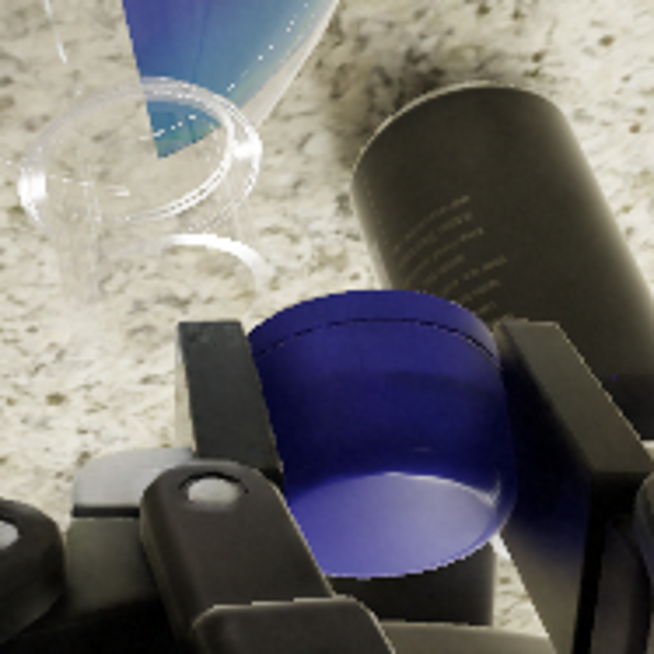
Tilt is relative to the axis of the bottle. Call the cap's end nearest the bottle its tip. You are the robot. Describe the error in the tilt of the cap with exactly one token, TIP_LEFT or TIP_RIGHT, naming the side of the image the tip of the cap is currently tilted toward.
TIP_RIGHT

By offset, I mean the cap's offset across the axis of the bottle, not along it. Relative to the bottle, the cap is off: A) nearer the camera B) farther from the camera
A

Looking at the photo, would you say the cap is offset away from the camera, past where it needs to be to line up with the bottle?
No

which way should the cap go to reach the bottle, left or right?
left
